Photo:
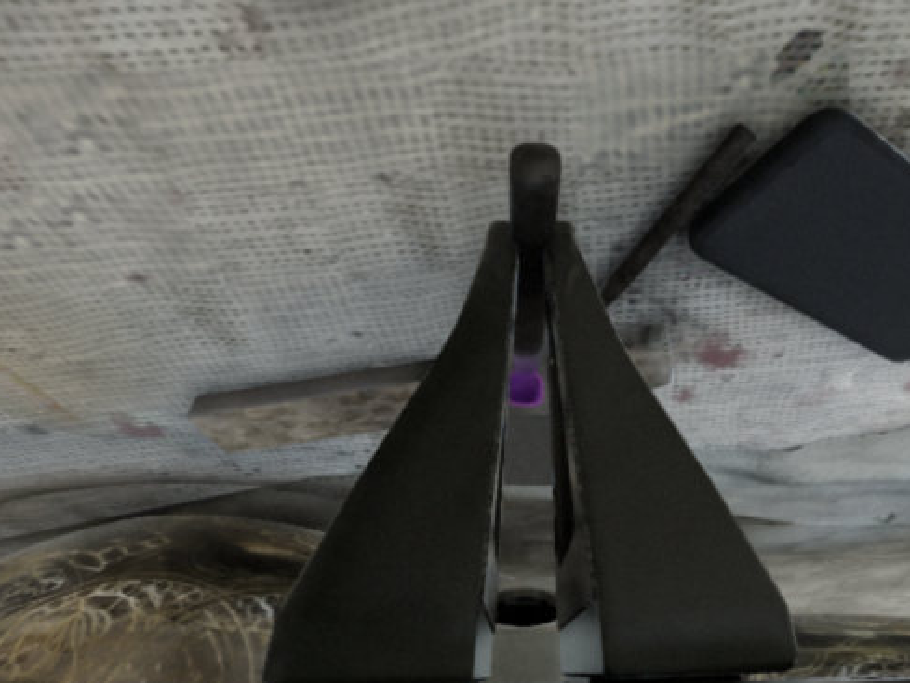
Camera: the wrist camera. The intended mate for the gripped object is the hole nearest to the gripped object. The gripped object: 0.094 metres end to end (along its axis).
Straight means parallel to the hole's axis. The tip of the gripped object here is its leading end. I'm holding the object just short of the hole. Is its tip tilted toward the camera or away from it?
Away from the camera.
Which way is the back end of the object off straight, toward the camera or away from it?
Toward the camera, by 13°.
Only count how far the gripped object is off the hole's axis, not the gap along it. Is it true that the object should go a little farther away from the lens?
No
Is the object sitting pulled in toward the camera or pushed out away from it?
Pushed out away from the camera, 2.7 mm.
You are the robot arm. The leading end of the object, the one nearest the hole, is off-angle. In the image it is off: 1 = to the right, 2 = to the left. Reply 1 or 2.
1
